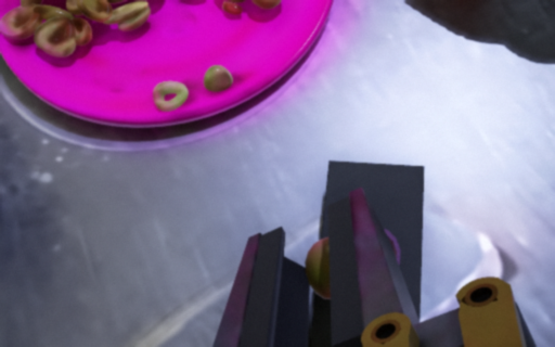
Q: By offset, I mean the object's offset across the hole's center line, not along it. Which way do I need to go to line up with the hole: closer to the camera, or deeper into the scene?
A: Deeper into the scene.
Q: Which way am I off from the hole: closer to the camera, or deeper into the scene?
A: Closer to the camera.
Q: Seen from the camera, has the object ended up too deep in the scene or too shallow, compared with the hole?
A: Too shallow
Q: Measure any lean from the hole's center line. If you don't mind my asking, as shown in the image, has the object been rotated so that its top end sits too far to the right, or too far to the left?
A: Its top end sits 5° too far to the left.
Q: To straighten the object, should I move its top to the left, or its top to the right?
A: Top to the right
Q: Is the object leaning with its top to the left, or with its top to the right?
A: Top to the left
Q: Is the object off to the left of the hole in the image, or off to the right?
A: It's off to the left.
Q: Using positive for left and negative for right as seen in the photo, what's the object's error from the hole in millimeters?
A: +13 mm
